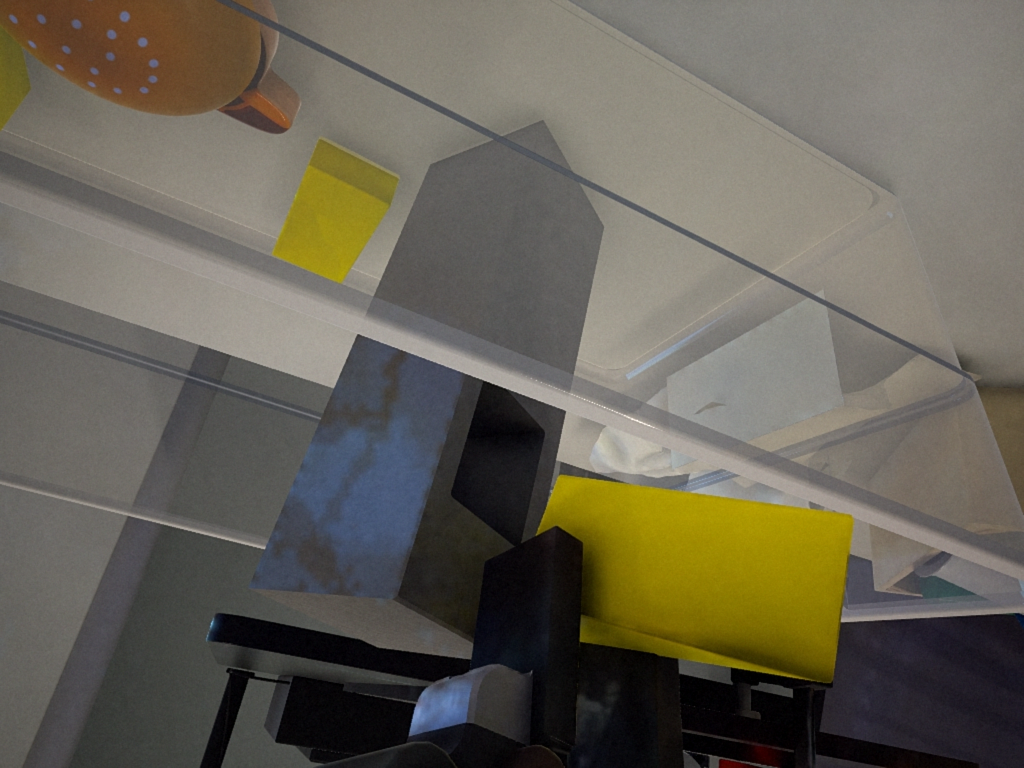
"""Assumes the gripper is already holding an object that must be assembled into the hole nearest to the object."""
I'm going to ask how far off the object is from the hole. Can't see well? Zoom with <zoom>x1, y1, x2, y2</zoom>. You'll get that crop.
<zoom>370, 178, 960, 768</zoom>
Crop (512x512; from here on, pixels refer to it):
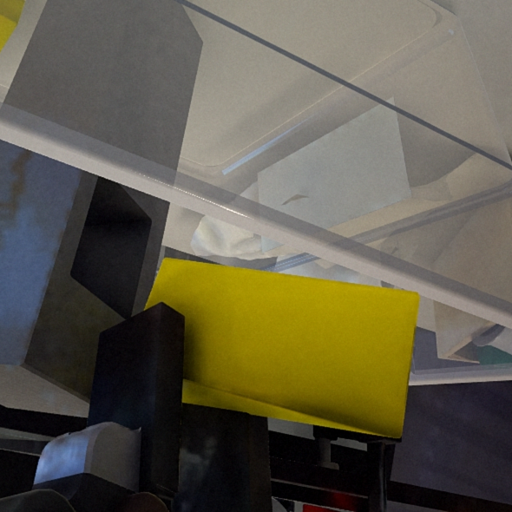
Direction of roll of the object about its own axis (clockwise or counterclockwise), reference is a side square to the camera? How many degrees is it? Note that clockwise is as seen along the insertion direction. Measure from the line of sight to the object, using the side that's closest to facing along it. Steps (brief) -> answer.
Across its leading end, its midline runs from [144, 382] to [181, 279]
Square to the camera, that would run from [152, 386] to [174, 274]
So it's rolled about 19° clockwise
=> 19° clockwise
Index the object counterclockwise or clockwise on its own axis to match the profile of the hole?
counterclockwise
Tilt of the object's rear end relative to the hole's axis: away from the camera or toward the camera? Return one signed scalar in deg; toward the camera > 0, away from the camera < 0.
1
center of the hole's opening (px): [115, 244]
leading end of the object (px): [163, 329]
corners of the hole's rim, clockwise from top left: [101, 164], [152, 220], [129, 323], [69, 275]
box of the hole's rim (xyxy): [69, 164, 152, 323]
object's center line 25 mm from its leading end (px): [257, 349]
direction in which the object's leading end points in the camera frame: [-0.83, -0.04, 0.56]
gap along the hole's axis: 13.3 mm
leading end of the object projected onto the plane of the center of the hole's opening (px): [120, 327]
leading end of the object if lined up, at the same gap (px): [158, 241]
